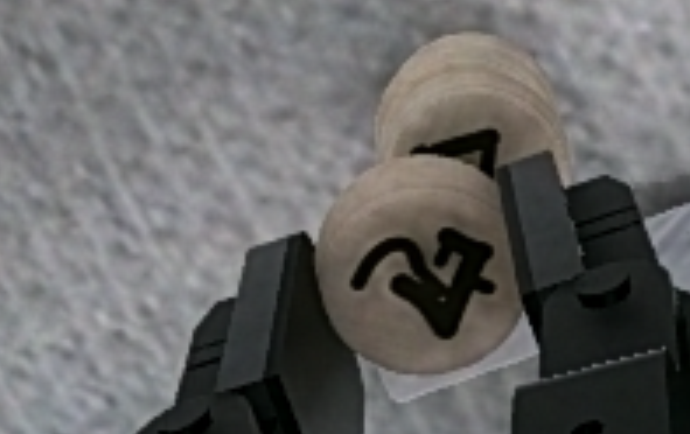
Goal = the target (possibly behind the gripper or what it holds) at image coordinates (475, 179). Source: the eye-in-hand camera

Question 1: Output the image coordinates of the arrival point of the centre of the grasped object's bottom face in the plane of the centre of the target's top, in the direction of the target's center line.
(423, 196)
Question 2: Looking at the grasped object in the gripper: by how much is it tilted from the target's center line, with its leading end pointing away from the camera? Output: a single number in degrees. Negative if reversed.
-7
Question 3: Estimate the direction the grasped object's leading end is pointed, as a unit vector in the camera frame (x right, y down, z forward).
[-0.01, -0.26, 0.97]
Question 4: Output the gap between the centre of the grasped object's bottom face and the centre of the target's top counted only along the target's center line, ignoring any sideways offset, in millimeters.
16.3 mm
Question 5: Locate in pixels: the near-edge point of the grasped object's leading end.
(421, 149)
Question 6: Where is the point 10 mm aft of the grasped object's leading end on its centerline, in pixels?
(425, 283)
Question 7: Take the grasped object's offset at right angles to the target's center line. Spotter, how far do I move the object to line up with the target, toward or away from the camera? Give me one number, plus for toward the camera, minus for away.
+2.2 mm
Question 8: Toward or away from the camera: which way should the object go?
Toward the camera
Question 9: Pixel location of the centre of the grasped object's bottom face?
(422, 241)
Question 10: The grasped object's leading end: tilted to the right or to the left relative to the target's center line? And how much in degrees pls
Left, 3 degrees
